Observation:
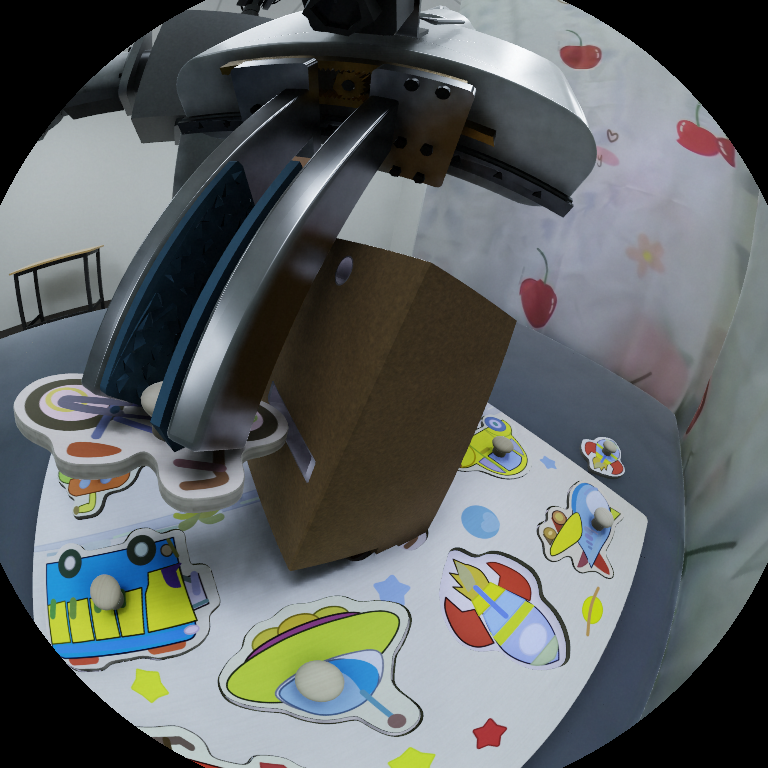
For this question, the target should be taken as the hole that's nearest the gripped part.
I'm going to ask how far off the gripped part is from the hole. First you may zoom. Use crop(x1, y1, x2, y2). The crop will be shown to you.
crop(0, 210, 410, 620)
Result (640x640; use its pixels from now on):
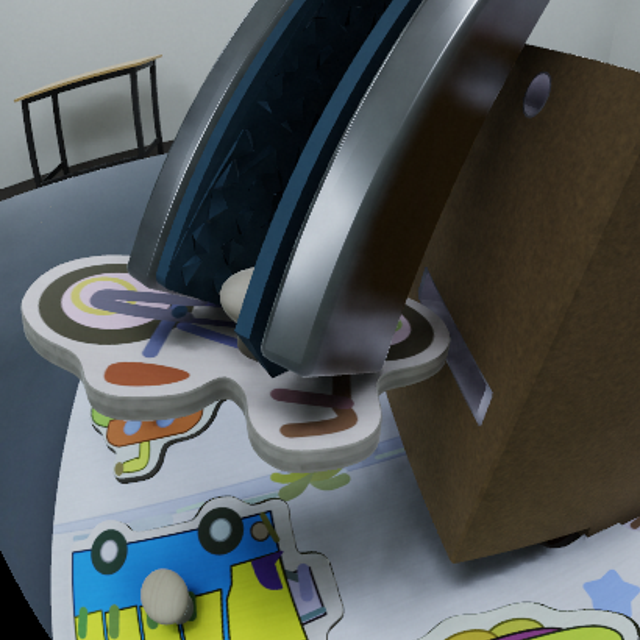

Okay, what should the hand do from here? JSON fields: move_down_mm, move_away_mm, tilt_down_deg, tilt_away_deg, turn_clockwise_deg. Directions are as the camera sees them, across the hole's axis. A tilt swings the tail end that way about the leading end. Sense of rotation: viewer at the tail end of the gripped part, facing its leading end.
{"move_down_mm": 0.7, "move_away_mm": 1.7, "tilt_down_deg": 0, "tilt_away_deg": -1, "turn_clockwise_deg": 9}

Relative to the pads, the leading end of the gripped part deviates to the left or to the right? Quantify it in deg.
Right, 51.2°
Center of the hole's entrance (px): [447, 335]
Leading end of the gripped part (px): [444, 331]
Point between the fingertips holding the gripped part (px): [250, 320]
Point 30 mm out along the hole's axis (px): [275, 324]
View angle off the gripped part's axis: 68.4°
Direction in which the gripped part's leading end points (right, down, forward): [0.75, 0.11, 0.65]
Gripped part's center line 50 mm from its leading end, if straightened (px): [147, 306]
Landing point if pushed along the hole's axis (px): [450, 332]
